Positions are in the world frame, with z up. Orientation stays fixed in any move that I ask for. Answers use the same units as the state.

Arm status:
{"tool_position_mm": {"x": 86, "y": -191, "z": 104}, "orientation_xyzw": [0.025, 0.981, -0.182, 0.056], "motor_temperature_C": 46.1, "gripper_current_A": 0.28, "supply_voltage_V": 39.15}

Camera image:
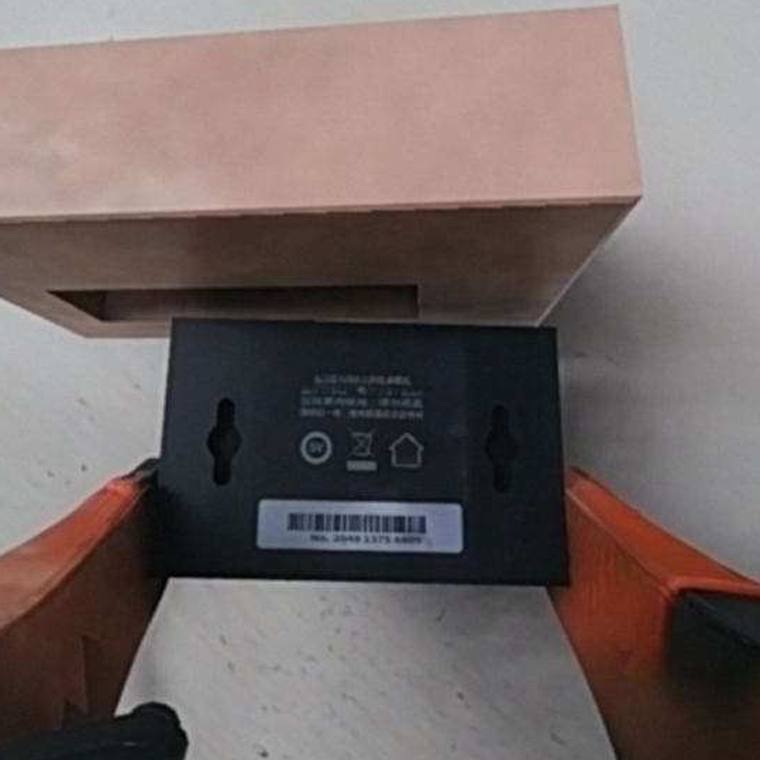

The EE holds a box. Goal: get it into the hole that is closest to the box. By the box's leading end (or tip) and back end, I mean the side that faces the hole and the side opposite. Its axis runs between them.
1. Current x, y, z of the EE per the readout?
{"x": 86, "y": -191, "z": 104}

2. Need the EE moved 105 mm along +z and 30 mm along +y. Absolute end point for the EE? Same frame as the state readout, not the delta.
{"x": 86, "y": -161, "z": 209}
